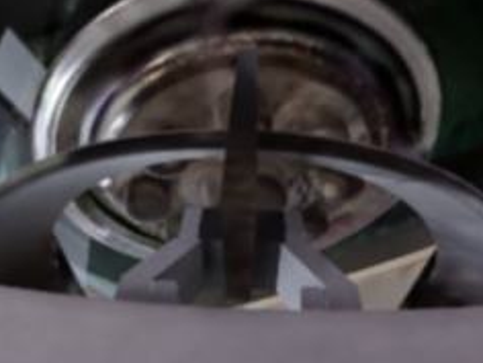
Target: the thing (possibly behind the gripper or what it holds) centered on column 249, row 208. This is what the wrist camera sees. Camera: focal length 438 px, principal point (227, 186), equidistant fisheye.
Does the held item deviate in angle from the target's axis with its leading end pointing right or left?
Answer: Right
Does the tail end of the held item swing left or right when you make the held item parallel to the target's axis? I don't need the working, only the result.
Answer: Right
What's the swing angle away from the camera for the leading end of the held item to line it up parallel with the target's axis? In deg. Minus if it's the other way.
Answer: -1.3
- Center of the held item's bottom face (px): (244, 245)
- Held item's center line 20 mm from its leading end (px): (242, 282)
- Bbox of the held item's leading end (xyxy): [30, 38, 459, 328]
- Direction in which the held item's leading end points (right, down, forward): [0.06, -0.77, 0.63]
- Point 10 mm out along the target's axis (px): (251, 224)
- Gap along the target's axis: 22.0 mm
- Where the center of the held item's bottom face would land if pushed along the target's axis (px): (239, 209)
